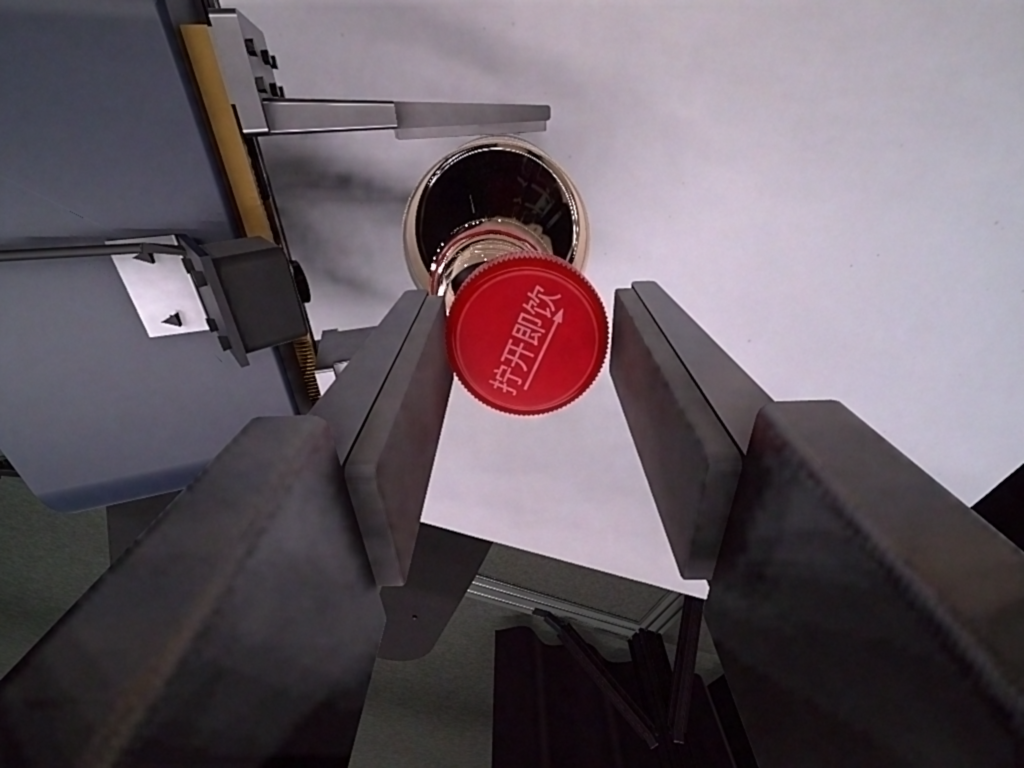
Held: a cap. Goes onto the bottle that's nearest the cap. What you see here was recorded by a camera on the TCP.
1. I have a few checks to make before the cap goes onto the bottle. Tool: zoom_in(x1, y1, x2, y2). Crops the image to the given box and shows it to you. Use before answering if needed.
zoom_in(380, 190, 670, 480)
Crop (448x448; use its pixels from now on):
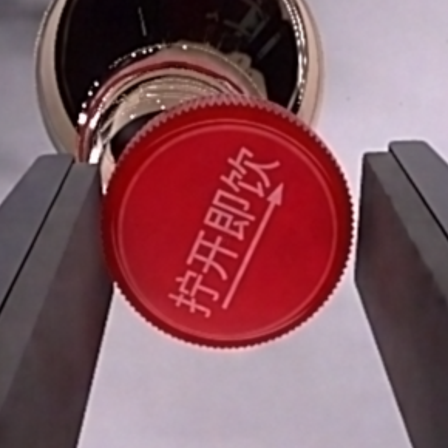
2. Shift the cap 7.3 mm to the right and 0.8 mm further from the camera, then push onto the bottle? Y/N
No. That move goes the wrong way. Swing the cap's tail end 10.1° further from the camera, pivoting on its leading end. Shift the cap 7.3 mm to the left and 0.8 mm further from the camera. Then push it straight on.
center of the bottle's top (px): (171, 185)
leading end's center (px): (225, 211)
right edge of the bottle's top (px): (259, 185)
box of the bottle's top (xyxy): [85, 98, 259, 262]
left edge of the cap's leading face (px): (111, 211)
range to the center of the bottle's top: 10.5 cm
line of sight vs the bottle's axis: 21.0°
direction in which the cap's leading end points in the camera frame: [0.01, -0.34, 0.94]
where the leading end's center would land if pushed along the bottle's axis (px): (222, 180)
